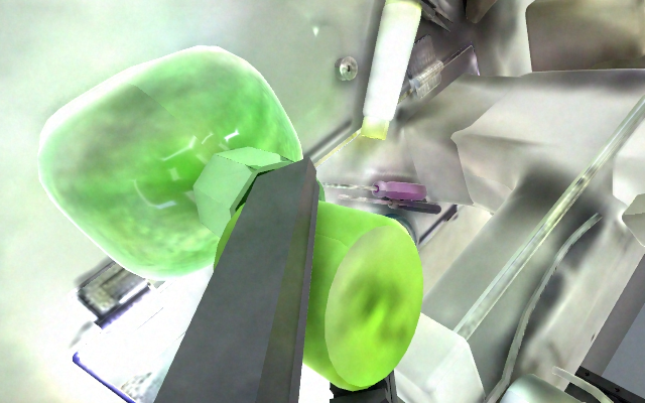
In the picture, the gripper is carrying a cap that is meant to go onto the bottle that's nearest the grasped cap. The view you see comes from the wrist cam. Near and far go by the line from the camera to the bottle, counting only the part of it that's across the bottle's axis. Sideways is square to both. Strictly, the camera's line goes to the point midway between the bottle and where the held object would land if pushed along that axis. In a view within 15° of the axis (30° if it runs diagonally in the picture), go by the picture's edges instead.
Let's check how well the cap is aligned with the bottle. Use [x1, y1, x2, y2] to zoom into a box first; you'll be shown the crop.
[130, 90, 440, 400]
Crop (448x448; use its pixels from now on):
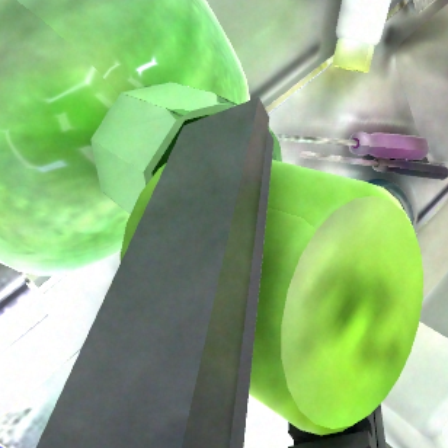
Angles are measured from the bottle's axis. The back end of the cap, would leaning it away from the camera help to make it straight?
No
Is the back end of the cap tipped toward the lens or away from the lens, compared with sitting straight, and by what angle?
Away from the lens, 2°
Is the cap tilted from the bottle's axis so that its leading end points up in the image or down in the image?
down
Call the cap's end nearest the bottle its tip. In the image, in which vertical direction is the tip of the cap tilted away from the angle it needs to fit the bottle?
Down
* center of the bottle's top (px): (221, 180)
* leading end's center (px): (212, 245)
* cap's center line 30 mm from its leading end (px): (347, 286)
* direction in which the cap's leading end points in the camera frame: [-0.70, -0.07, 0.71]
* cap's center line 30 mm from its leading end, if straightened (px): (322, 325)
